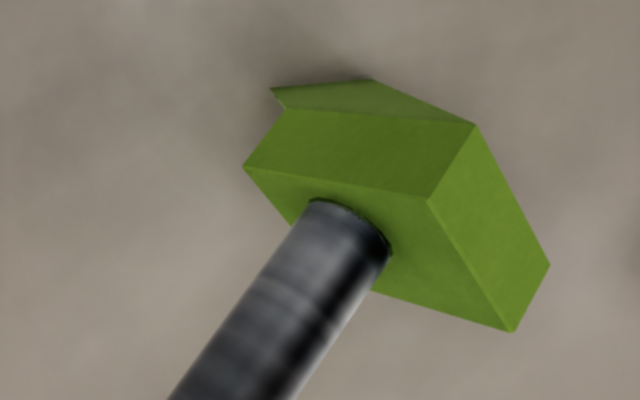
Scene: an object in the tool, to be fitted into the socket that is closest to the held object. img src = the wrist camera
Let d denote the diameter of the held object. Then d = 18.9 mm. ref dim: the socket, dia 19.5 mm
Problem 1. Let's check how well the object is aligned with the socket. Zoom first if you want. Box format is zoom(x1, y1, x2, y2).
zoom(160, 80, 480, 400)
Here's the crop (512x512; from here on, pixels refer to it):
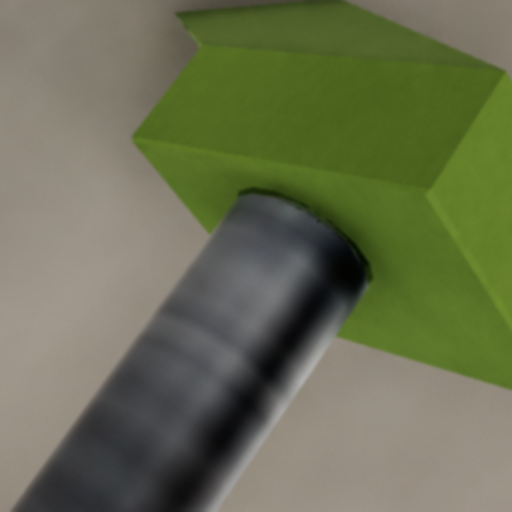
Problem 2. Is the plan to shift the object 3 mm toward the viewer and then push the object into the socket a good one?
No. That move goes the wrong way. Shift the object 3 mm away from the viewer. Then push it straight in.
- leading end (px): (309, 233)
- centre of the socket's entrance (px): (303, 239)
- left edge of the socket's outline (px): (236, 194)
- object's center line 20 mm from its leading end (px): (215, 366)
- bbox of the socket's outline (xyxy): [235, 186, 373, 289]
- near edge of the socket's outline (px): (320, 213)
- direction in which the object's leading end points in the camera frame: [0.55, -0.75, 0.36]
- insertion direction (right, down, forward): [0.54, -0.76, 0.37]
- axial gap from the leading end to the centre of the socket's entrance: 0 mm
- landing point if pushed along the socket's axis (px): (310, 232)
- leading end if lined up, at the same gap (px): (302, 241)
